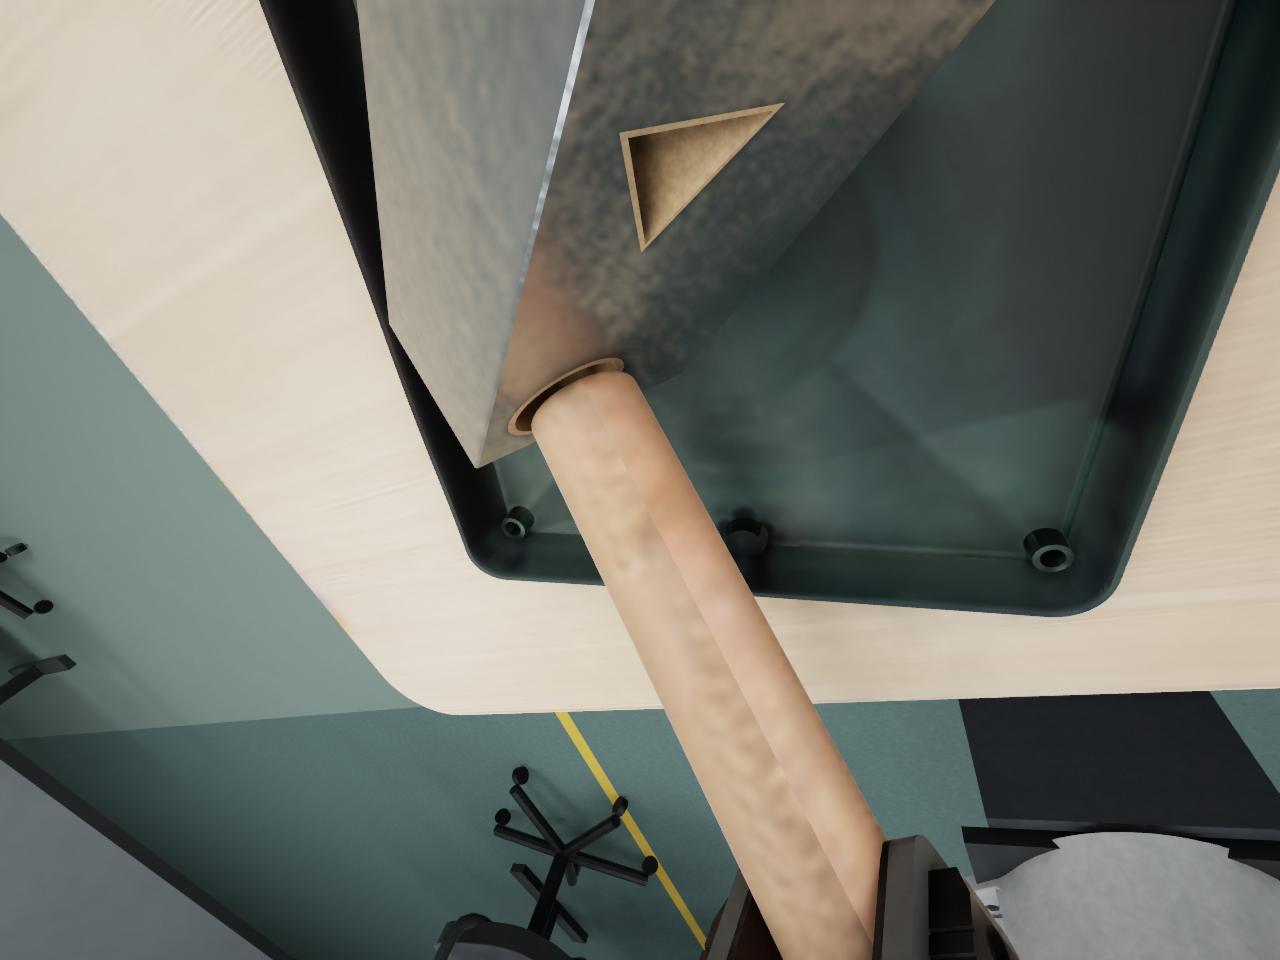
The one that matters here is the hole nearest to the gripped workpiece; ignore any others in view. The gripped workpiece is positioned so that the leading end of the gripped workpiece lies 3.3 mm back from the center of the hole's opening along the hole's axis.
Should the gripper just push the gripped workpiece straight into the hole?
Not yet. Swing the gripped workpiece's back end 5° right and 9° away from the camera, pivoting on its leading end. Move the gripped workpiece 2.5 mm left. Then push it straight in.
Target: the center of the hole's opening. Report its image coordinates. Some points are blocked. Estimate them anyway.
[567, 398]
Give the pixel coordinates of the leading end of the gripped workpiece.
[583, 404]
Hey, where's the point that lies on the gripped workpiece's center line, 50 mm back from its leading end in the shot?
[676, 586]
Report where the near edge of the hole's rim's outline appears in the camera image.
[556, 382]
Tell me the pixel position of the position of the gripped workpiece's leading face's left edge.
[532, 430]
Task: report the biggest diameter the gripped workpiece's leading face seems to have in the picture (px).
115 px
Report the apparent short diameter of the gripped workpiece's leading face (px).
48 px
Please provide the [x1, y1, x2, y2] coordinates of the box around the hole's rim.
[515, 362, 617, 431]
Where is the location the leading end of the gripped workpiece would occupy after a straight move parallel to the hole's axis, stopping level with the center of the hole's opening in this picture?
[576, 393]
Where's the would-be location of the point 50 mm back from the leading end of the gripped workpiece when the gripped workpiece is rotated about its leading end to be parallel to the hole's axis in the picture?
[691, 577]
